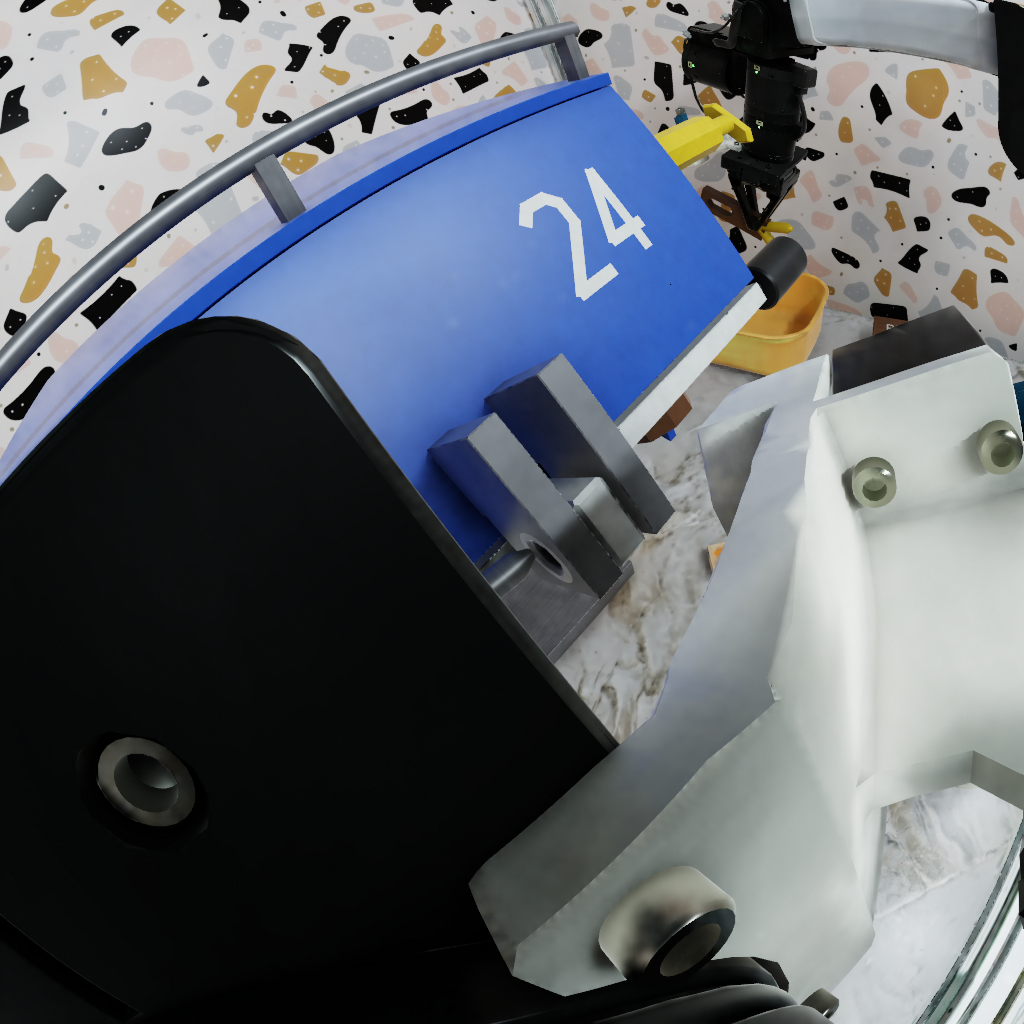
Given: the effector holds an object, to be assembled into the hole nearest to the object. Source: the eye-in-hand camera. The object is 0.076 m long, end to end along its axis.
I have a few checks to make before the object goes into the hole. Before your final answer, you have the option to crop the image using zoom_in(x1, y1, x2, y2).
zoom_in(500, 520, 600, 620)
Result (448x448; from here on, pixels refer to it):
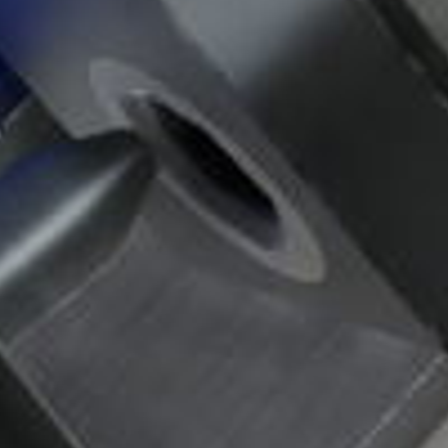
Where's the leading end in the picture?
[145, 145]
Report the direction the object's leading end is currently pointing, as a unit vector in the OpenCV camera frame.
[0.77, -0.62, 0.17]
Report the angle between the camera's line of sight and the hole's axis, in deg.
76°
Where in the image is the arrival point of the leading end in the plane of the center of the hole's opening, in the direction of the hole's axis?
[167, 121]
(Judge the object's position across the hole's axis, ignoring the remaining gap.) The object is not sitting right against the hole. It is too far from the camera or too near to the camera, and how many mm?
Too near to the camera, by 2 mm.
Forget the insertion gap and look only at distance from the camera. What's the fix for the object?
Move it away from the camera.
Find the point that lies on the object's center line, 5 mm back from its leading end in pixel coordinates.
[68, 209]
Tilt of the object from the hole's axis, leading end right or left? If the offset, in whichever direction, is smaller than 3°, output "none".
Right
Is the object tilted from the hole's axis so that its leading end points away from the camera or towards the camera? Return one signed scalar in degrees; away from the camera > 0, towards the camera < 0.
-5
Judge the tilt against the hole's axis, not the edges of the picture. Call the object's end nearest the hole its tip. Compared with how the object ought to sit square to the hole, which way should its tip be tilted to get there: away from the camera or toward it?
Away from the camera
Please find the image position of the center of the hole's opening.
[205, 170]
